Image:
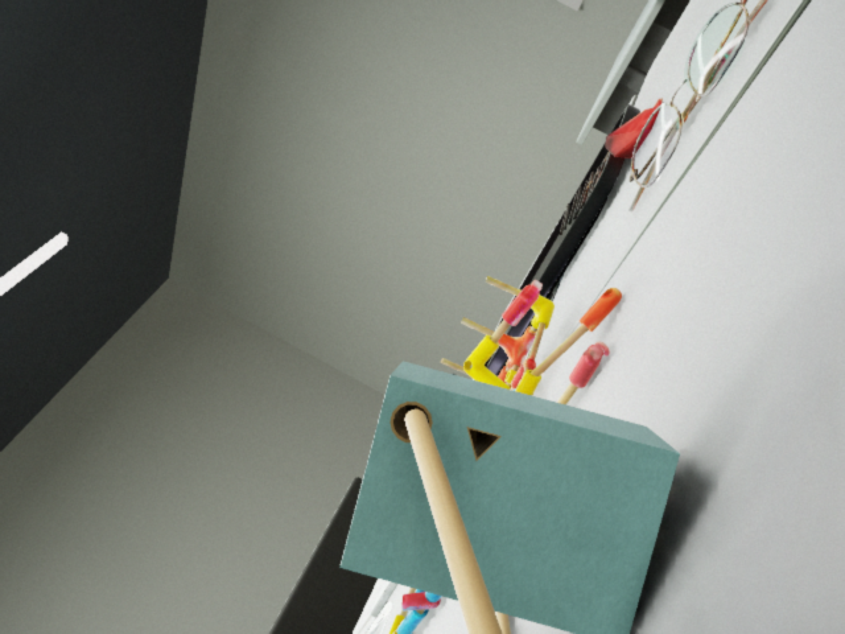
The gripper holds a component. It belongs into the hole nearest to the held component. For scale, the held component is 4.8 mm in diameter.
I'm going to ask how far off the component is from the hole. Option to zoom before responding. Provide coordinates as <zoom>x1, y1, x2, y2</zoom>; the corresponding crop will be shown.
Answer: <zoom>320, 340, 490, 510</zoom>
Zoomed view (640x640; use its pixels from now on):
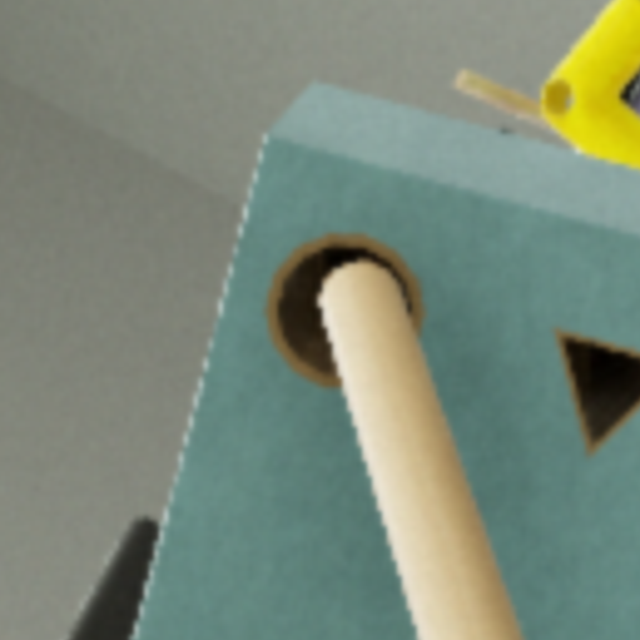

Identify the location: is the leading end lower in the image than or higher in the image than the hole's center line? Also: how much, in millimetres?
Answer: Higher, 4 mm

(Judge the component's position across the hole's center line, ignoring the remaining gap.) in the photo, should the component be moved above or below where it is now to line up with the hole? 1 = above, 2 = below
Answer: 2

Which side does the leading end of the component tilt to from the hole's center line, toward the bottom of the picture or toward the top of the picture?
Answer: Up

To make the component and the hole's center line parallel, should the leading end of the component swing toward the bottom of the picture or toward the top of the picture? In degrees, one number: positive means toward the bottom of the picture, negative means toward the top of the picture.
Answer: 18

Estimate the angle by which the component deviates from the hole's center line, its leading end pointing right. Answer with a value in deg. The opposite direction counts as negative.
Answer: -12
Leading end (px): [358, 294]
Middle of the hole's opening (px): [344, 311]
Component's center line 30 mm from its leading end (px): [448, 571]
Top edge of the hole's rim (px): [344, 244]
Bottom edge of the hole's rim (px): [344, 378]
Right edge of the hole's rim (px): [412, 312]
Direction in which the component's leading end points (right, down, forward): [-0.16, -0.35, 0.92]
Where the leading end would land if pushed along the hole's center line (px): [376, 254]
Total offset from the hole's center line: 4 mm
